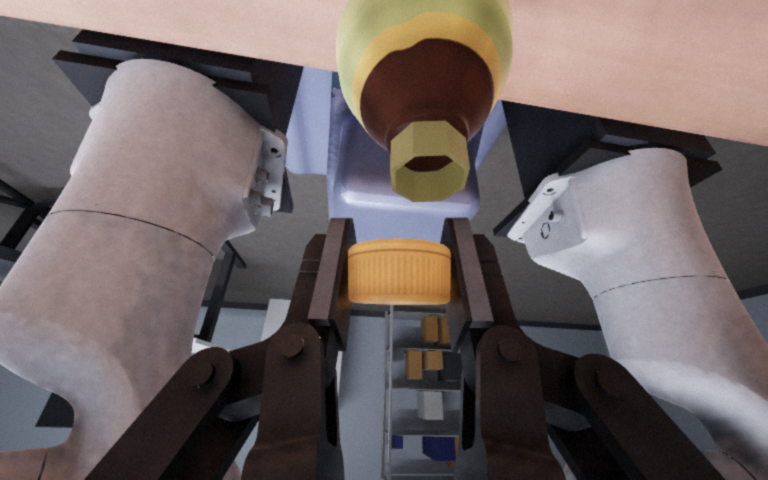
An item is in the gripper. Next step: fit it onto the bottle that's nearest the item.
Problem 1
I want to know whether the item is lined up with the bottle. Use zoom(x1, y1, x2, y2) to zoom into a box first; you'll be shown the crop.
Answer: zoom(260, 70, 530, 340)
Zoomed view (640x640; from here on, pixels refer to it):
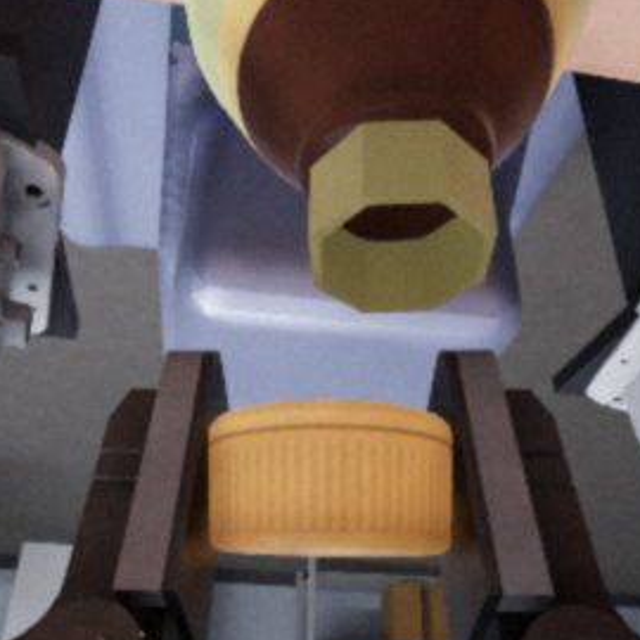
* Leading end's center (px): (328, 427)
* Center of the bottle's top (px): (399, 260)
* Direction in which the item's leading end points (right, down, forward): [0.02, -0.97, 0.25]
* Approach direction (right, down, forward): [0.03, -0.89, 0.46]
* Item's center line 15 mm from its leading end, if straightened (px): (328, 537)
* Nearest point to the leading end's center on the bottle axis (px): (406, 401)
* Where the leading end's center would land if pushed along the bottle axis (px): (329, 293)
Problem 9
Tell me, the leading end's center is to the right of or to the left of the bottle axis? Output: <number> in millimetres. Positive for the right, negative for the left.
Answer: -10.0
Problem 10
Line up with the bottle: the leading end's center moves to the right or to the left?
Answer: Right
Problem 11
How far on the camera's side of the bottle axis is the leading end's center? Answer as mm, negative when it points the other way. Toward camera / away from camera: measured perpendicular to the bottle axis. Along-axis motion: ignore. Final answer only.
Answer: -6.8
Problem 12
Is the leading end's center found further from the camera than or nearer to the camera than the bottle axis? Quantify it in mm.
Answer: Further, 6.8 mm
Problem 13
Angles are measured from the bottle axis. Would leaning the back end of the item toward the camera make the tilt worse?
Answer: No
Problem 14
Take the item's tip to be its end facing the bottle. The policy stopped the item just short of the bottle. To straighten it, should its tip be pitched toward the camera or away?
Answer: Its tip should be pitched away from the camera.
